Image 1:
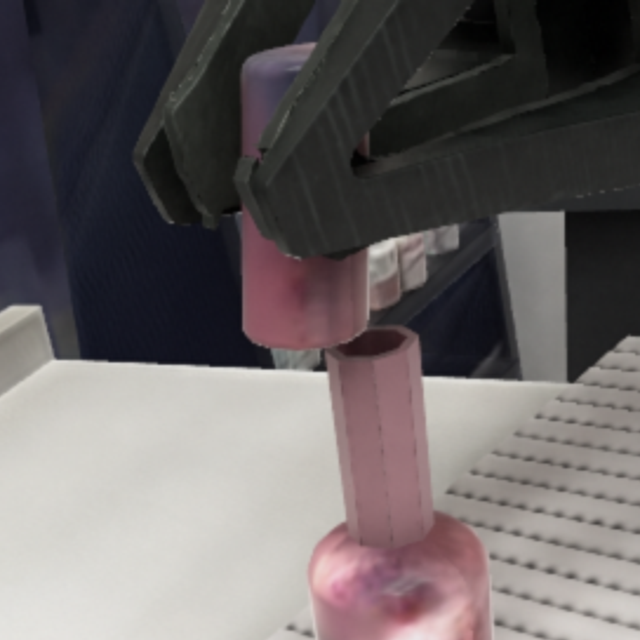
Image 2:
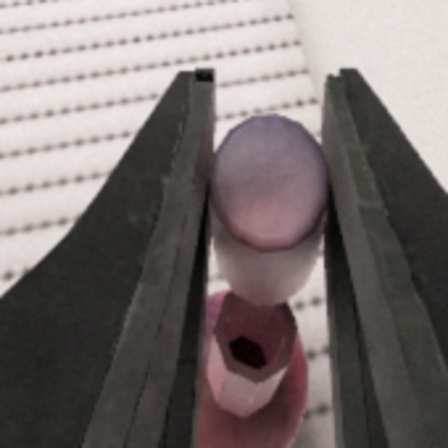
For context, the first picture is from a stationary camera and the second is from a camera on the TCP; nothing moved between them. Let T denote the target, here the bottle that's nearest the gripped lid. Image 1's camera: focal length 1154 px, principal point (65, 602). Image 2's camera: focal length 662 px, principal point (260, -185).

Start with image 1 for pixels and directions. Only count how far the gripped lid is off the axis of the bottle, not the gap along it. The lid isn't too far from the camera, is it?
No, it isn't.
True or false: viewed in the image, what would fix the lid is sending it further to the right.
True
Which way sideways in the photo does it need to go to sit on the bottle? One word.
right
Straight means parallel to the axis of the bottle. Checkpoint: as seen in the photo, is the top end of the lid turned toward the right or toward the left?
right
